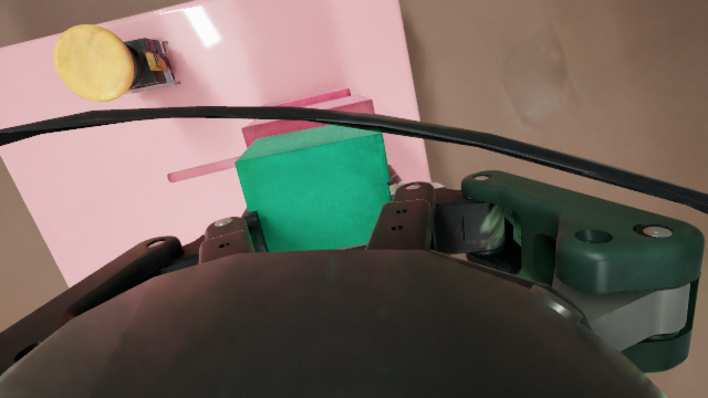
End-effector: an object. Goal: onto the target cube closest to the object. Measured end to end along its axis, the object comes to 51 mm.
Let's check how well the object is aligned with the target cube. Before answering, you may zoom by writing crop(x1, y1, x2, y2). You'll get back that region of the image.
crop(200, 50, 460, 310)
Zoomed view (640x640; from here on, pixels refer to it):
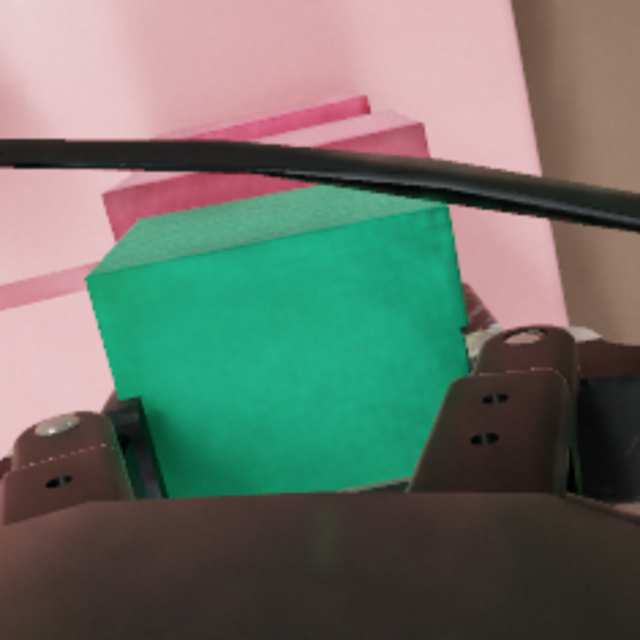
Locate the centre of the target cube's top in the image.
(301, 316)
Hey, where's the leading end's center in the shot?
(300, 321)
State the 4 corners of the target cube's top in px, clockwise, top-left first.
(98, 193), (425, 120), (483, 427), (187, 494)
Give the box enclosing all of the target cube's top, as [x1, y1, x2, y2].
[98, 120, 483, 494]
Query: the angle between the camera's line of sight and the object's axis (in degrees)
14
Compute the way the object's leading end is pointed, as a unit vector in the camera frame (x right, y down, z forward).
[-0.09, -0.29, 0.95]
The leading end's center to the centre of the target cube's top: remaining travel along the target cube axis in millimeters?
Unclear when looking along the axis: roughly 0 to 8 mm. A look from the side would help.
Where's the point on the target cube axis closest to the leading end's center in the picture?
(301, 320)
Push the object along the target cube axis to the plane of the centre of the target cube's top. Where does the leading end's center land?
(300, 316)
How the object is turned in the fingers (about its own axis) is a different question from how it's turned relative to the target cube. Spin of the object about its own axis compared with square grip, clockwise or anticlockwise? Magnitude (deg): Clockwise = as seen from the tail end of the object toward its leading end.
1° clockwise
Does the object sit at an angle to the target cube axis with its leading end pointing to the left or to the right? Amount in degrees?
1° left
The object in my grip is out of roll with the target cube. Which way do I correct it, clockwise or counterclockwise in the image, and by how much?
Counterclockwise, by 2°.
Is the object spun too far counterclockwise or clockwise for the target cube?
Clockwise
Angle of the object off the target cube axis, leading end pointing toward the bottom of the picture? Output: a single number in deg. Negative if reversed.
0
